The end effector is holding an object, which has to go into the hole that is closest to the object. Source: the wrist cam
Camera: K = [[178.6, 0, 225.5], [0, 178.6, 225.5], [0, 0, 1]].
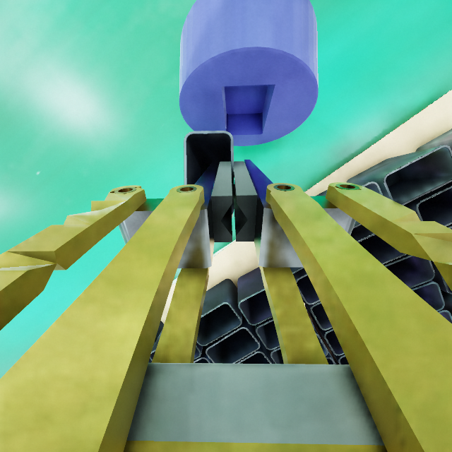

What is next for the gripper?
Roll the object 2° counterclockwise, as seen from its back end. Move the object 24.9 mm right. Then slide it straight in.

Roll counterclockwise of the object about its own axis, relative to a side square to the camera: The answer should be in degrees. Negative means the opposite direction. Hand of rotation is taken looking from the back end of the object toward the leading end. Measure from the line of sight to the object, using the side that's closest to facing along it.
5

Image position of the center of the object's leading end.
x=212, y=149

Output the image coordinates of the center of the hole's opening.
x=245, y=115

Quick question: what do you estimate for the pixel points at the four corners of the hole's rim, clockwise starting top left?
x=221, y=86, x=275, y=84, x=262, y=134, x=226, y=135

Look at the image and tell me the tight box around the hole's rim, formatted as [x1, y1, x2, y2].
[221, 84, 275, 135]

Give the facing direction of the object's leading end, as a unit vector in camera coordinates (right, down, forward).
[-0.01, -1.00, 0.02]

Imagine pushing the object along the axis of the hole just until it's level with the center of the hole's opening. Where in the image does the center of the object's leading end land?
x=212, y=114

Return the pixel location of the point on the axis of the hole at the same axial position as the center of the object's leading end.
x=245, y=149
